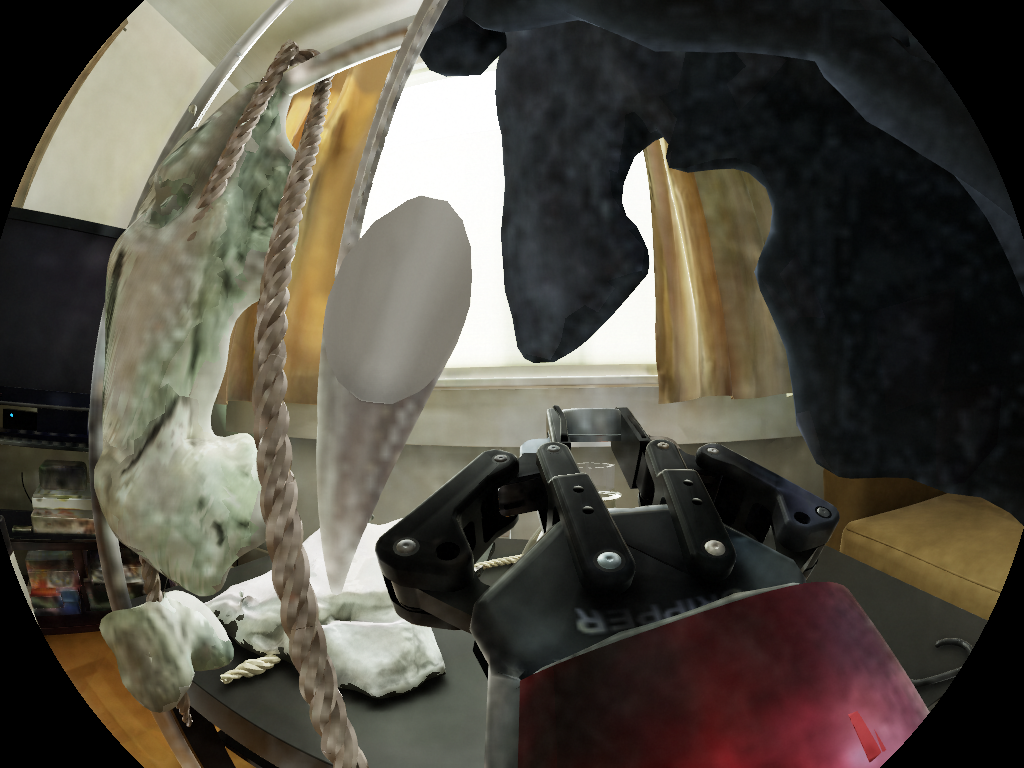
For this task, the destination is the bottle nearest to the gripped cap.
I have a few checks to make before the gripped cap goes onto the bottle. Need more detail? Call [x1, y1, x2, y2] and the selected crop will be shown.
[530, 390, 640, 500]
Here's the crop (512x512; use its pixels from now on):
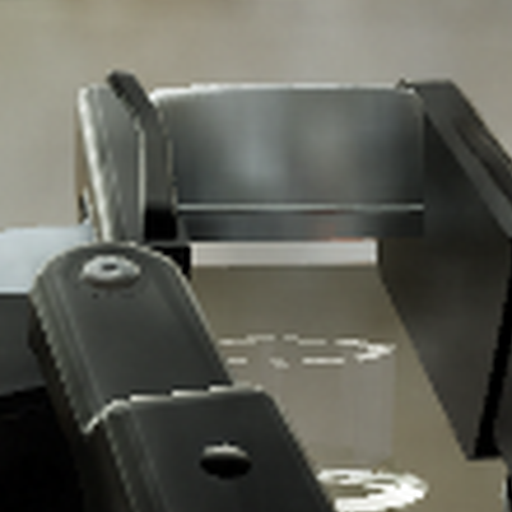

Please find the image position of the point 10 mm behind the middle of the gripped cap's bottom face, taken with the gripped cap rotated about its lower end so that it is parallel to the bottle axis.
x=279, y=134

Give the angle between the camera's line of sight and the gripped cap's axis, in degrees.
88 deg

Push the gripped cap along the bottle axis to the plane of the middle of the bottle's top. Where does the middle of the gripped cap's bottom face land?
x=278, y=347

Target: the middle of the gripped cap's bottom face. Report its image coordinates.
x=279, y=237

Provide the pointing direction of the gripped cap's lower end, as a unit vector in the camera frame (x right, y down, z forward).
[0.00, 0.99, -0.13]

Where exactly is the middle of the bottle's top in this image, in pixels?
x=274, y=349

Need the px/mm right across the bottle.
10.4

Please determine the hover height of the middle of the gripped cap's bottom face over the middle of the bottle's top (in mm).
10.8 mm

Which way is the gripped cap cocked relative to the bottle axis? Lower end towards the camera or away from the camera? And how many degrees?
Towards, 1 deg

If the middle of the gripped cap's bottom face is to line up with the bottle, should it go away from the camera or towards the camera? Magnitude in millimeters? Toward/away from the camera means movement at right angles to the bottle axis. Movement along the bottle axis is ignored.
Hard to tell from this view: somewhere between 12.0 mm towards and 5.0 mm away. A closer look or another angle would help.

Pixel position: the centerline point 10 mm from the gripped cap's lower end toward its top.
x=279, y=134
